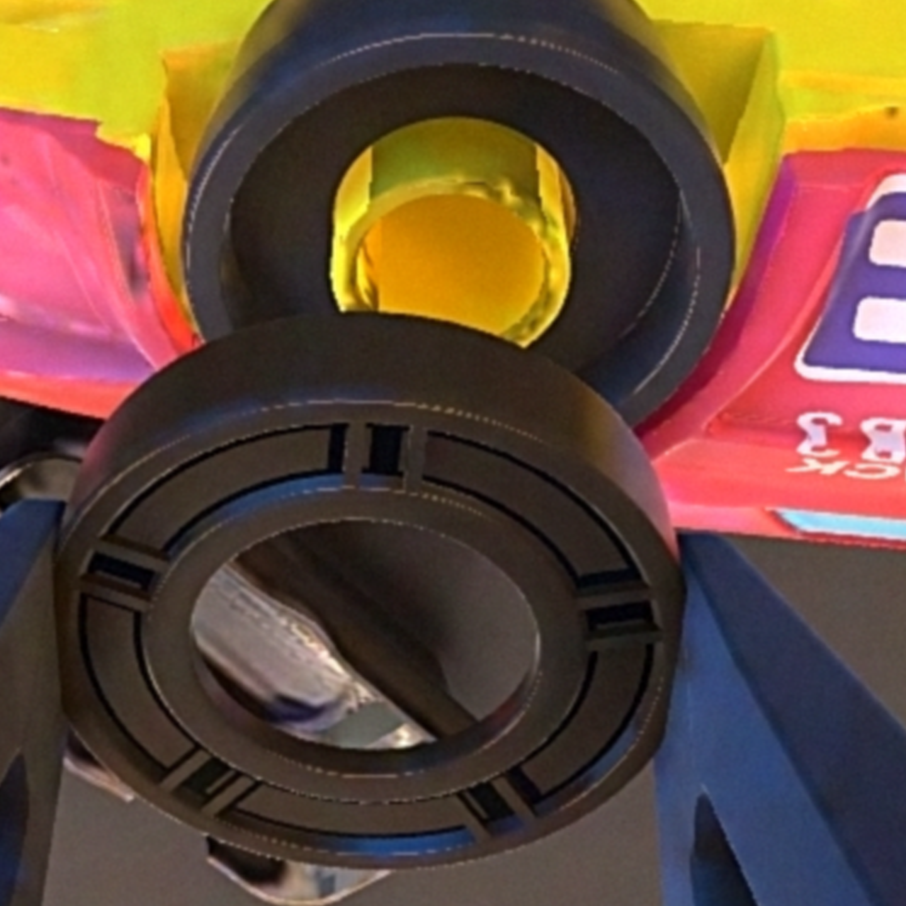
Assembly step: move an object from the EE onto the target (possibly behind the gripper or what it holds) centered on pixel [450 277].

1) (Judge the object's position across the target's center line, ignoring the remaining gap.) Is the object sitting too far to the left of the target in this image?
Yes
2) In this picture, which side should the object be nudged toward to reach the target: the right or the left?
It should be nudged toward the right.
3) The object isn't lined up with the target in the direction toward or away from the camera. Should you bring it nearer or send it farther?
Farther
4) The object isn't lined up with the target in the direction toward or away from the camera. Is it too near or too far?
Too near
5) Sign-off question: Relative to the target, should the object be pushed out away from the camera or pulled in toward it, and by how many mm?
Out away from the camera, 5 mm
